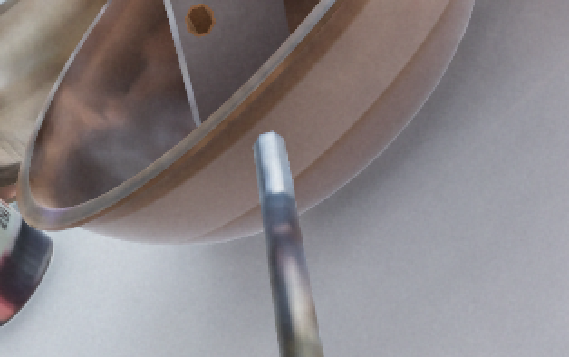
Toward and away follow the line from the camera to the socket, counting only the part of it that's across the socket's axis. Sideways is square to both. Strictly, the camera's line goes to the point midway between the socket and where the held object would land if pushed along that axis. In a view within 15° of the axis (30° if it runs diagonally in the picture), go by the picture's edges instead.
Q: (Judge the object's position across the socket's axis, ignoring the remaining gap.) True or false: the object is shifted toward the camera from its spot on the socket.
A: True

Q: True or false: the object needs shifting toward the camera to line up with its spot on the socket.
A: False

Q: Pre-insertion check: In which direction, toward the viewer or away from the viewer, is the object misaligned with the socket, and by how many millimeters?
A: Toward the viewer, 3.9 mm

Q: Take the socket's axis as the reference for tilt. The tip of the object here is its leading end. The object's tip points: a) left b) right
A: b

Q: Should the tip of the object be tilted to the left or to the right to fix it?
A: The tip should be tilted to the left.

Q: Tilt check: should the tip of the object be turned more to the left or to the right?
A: left
